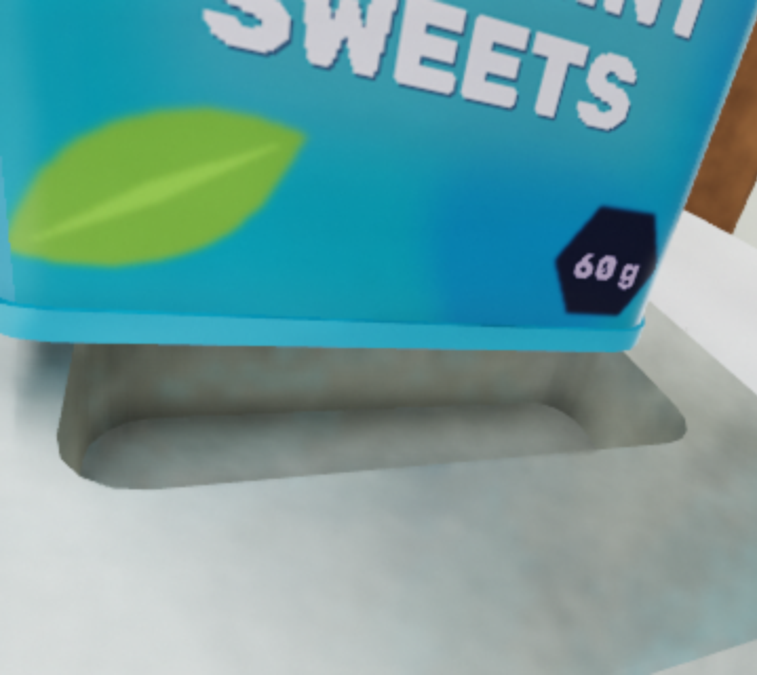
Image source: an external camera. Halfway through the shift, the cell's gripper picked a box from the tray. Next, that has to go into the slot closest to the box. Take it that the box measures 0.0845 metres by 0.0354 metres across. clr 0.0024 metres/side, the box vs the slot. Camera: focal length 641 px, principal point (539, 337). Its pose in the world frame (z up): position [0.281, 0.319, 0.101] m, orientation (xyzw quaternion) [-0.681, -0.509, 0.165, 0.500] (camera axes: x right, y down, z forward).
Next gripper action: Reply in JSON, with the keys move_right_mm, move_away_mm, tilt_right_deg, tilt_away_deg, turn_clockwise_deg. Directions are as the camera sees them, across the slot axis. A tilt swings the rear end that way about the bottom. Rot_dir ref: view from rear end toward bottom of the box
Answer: {"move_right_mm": 11.1, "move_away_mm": -1.3, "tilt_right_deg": 1, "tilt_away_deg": -1, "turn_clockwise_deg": -2}
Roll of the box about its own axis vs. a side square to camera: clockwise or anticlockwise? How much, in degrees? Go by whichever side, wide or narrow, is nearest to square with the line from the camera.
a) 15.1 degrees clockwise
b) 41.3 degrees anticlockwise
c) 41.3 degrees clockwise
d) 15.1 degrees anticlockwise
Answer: d
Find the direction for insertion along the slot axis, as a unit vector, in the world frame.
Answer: [0.00, 0.00, -1.00]
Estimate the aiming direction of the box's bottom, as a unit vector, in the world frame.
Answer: [0.02, 0.01, -1.00]
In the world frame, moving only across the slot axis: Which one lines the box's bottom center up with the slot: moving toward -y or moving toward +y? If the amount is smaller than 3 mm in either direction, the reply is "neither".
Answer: +y
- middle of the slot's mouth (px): (421, 375)
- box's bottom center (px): (363, 284)
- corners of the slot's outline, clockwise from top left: (83, 299), (592, 319), (708, 439), (44, 499)
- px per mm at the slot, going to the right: 6.5
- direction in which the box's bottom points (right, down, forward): [-0.27, 0.86, 0.43]
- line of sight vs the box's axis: 65.4 degrees
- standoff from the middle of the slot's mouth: 12.5 mm
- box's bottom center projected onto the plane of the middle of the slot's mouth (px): (350, 357)
